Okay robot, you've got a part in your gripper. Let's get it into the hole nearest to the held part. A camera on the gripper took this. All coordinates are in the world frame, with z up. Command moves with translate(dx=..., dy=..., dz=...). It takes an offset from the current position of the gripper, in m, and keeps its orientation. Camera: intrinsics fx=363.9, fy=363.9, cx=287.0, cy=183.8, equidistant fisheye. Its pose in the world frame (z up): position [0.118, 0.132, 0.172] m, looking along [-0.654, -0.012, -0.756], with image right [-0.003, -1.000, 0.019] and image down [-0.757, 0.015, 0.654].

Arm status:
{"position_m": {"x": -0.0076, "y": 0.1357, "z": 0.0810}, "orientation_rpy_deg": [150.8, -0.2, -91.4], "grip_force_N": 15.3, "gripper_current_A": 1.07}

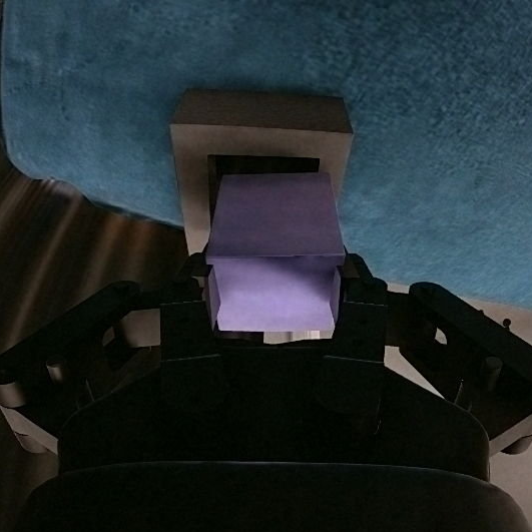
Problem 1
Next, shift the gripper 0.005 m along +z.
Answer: translate(dx=0.0000, dy=0.0000, dz=0.0050)
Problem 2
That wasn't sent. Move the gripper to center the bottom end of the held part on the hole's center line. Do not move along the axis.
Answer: translate(dx=0.0038, dy=0.0077, dz=0.0000)
